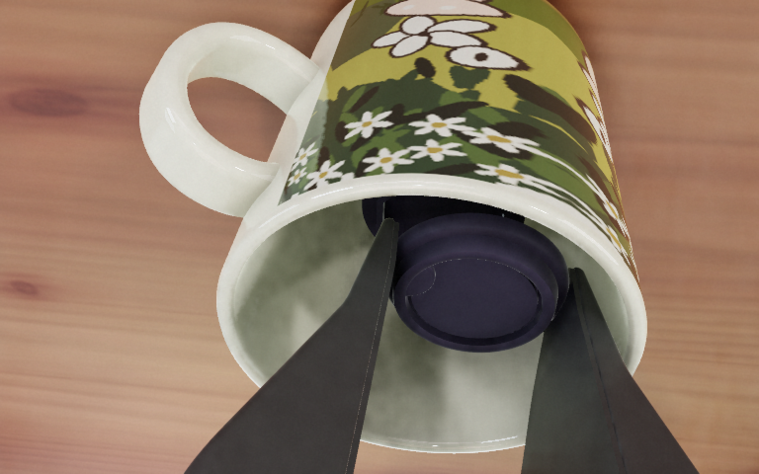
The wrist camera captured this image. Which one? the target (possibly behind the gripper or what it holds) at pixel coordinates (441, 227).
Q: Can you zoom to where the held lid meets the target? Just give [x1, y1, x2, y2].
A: [310, 20, 710, 420]
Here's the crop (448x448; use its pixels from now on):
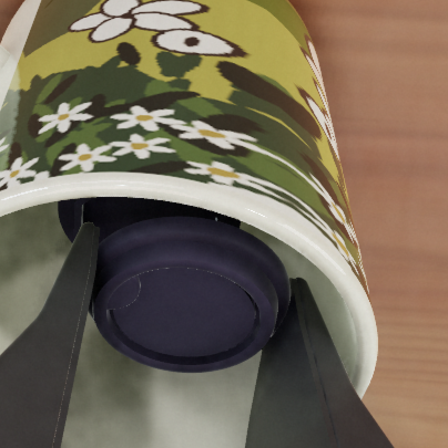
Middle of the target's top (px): (147, 232)
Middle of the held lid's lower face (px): (185, 288)
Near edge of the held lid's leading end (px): (192, 215)
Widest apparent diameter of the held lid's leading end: 208 px
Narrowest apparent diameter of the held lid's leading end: 134 px
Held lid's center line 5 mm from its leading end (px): (183, 310)
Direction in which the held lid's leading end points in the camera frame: [0.13, -0.73, 0.67]
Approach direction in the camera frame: [0.11, -0.71, 0.69]
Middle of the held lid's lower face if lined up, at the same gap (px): (140, 303)
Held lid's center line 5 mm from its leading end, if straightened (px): (184, 309)
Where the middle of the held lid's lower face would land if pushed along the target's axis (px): (188, 216)

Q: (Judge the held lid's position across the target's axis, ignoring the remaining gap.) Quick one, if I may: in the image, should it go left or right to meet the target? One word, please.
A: left

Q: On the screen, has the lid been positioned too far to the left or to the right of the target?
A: It has been positioned too far to the right.

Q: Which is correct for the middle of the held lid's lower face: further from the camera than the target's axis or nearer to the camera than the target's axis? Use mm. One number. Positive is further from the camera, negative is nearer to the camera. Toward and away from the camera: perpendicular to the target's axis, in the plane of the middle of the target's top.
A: -5.1

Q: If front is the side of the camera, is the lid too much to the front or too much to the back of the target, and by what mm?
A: Too much to the front, 5.1 mm.

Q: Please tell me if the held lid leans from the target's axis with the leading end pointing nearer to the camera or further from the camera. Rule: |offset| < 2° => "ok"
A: ok
